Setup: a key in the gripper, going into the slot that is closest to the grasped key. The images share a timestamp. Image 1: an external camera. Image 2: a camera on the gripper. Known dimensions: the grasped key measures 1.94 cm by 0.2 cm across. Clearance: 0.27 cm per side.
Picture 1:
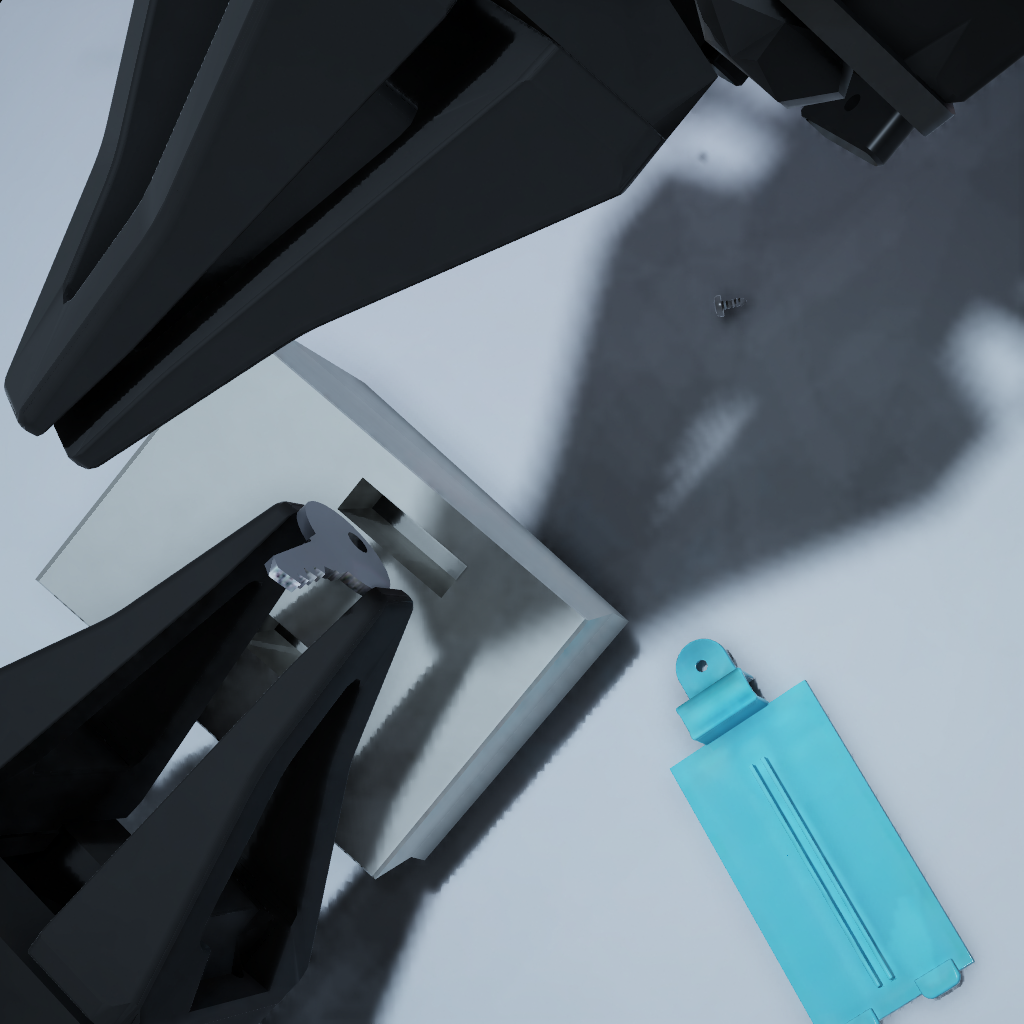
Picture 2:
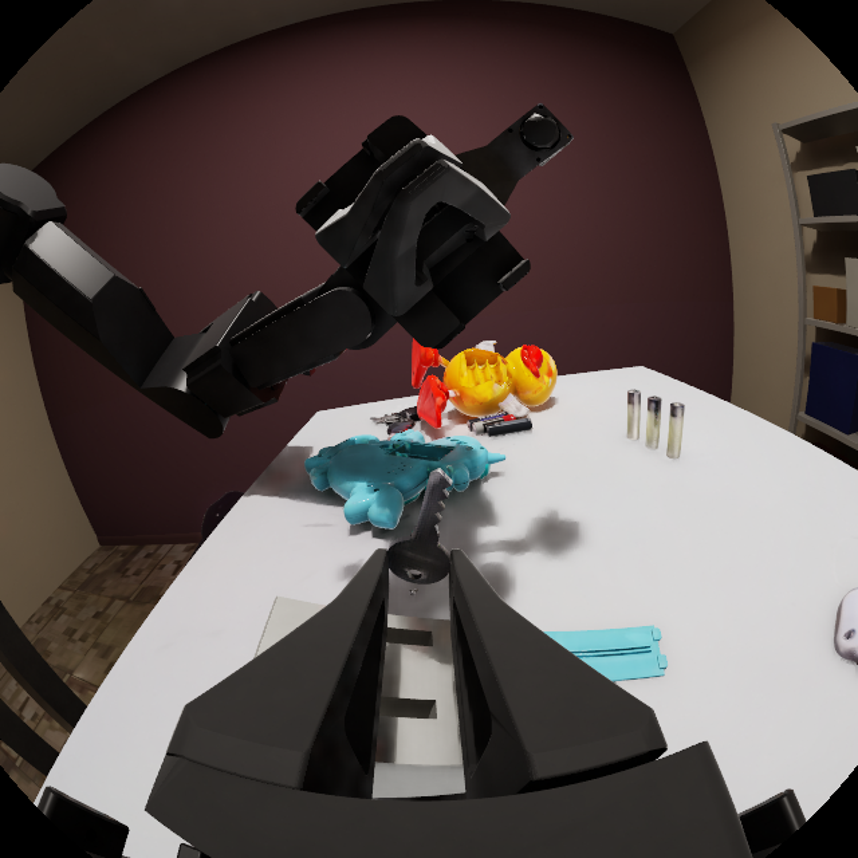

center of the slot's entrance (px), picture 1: [401, 537]
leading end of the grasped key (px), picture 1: [361, 543]
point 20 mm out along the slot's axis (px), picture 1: [374, 539]
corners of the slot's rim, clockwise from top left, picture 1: [362, 477], [467, 566], [441, 598], [337, 508]
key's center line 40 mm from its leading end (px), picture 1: [280, 571]
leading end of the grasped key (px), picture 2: [412, 580]
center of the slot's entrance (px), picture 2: [398, 635]
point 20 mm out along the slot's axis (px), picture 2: [406, 600]
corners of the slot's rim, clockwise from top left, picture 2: [365, 624], [432, 631], [432, 646], [363, 639]
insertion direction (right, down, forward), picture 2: [-0.18, 0.92, 0.35]
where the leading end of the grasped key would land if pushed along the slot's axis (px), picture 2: [400, 636]
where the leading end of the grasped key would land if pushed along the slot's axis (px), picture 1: [403, 540]
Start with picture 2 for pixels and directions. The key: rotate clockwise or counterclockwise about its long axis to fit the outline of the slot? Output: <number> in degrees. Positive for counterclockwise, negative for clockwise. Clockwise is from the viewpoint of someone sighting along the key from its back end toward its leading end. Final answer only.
9
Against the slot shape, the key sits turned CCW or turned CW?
CW
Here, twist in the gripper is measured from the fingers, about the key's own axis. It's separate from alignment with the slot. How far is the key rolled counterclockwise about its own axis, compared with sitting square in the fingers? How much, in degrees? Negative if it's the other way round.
-9
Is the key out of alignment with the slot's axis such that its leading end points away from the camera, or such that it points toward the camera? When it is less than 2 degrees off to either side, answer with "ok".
away
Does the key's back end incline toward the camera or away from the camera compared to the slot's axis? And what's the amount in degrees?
toward, 6 degrees
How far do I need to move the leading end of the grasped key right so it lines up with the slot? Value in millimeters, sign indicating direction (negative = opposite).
-0.6
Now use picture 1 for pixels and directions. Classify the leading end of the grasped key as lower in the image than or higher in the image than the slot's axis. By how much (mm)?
lower, 0.5 mm
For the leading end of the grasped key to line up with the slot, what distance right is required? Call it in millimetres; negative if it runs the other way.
-0.3
